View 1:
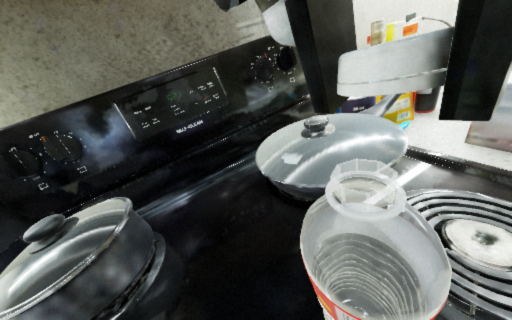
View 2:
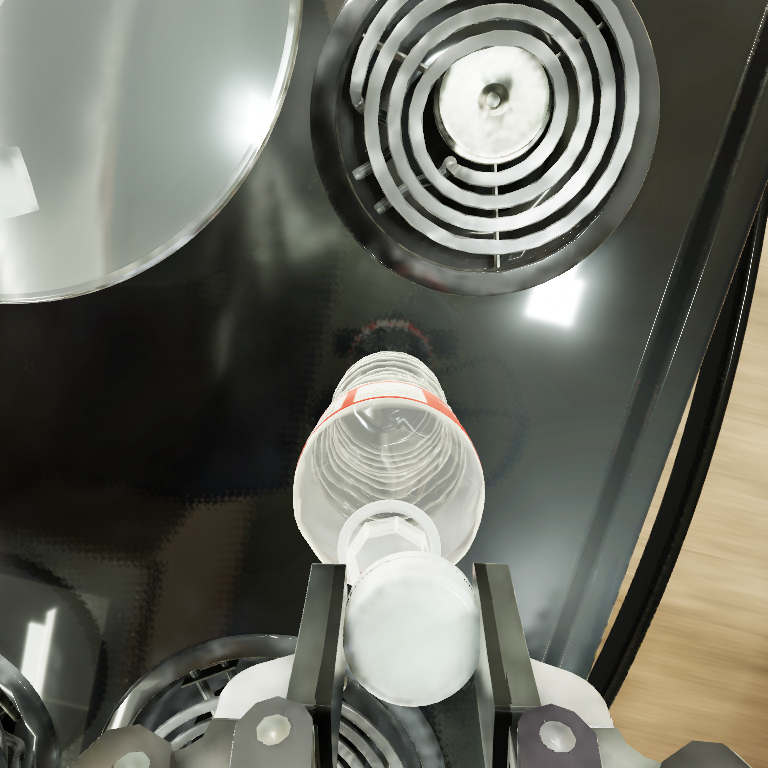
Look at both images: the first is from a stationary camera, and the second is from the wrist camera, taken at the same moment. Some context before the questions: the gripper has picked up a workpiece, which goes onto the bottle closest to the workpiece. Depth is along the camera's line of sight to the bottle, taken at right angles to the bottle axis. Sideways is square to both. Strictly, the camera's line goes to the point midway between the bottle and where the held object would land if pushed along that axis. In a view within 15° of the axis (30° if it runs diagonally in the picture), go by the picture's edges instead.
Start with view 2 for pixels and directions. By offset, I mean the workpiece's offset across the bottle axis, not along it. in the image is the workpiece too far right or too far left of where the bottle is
too far right
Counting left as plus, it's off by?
-5 mm
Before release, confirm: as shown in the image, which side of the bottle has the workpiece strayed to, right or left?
Right
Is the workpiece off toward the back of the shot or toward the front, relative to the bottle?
Toward the front
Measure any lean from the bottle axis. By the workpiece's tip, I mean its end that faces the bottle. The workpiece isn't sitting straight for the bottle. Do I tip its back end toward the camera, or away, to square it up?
Away
